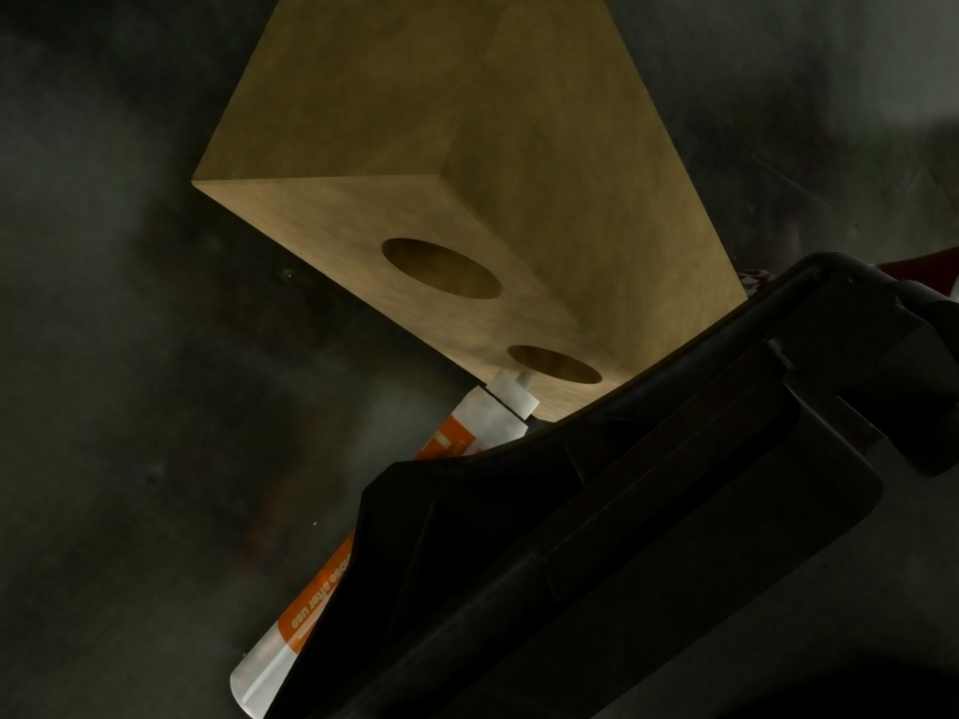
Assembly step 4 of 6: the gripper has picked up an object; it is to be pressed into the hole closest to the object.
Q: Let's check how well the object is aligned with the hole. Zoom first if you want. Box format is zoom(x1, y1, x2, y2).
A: zoom(460, 290, 680, 510)
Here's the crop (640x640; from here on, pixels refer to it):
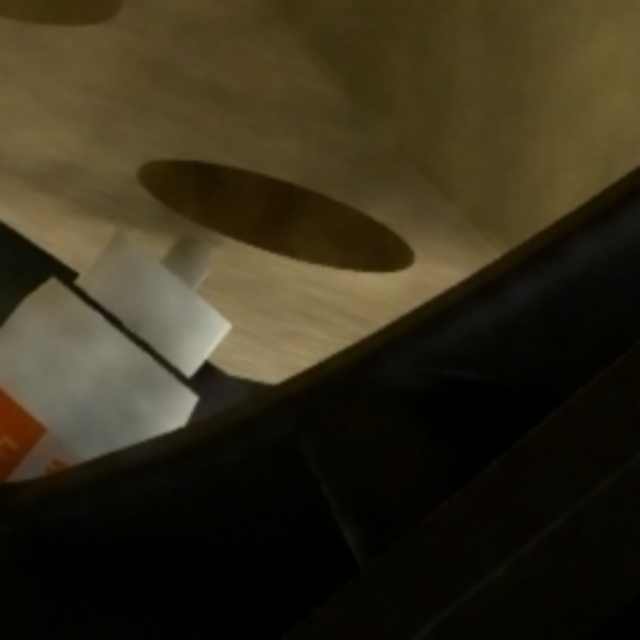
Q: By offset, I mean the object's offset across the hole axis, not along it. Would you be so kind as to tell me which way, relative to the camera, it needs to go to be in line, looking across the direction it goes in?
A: Toward the camera
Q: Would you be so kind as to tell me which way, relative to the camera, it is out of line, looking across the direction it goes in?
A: Away from the camera
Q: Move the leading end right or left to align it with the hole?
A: Right
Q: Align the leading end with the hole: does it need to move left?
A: No
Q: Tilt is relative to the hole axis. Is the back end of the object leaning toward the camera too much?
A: No
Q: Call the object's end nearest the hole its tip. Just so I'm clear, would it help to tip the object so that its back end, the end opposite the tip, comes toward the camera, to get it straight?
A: Yes
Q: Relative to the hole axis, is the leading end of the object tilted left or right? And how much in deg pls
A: 21° right
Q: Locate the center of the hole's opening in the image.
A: [274, 218]
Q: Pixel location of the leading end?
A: [205, 241]
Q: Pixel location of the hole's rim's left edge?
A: [136, 172]
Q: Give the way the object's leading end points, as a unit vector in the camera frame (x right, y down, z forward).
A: [0.64, -0.77, 0.03]
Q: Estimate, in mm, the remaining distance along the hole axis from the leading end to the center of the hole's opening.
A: 1.3 mm
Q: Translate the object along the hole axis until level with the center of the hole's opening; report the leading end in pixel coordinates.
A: [210, 227]
